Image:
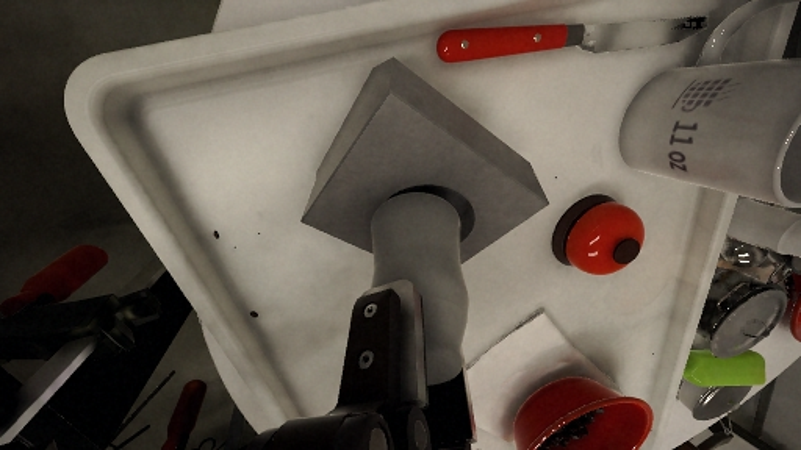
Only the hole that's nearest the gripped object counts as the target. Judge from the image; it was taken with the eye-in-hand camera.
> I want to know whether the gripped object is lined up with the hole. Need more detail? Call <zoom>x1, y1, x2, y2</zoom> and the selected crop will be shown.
<zoom>310, 160, 530, 380</zoom>
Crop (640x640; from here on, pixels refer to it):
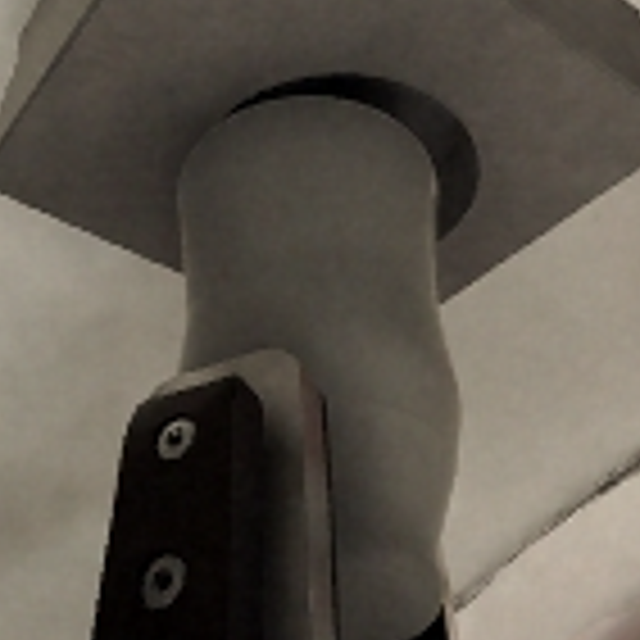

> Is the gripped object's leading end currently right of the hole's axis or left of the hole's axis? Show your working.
Leading end at (307,201), hole at (336,185)
Gap along the axis ≈ 2.3 mm
Pushed straight in, it lands at (306,192)
Its miss has a component of 29.4 px left
Scale that way ≈ 5.73 px/mm
Offset = 29.4 / 5.73 = 5.1 mm
Final answer: Left

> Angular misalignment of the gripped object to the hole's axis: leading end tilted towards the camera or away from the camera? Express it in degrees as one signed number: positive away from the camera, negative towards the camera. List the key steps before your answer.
Leading end at (307,201)
30 mm back along its center line: (312,338)
If it were straight, that would be at (308,347)
The difference has a component of 8.2 px towards the camera
At about 3.84 px/mm, that's 8.2 / 3.84 = 2.1 mm
Its back end leans asin(2.1 / 30) = 4° that way, so its leading end points away from the camera
Final answer: +4
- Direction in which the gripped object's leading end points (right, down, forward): [0.01, -0.66, 0.75]
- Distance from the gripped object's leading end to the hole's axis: 5.4 mm
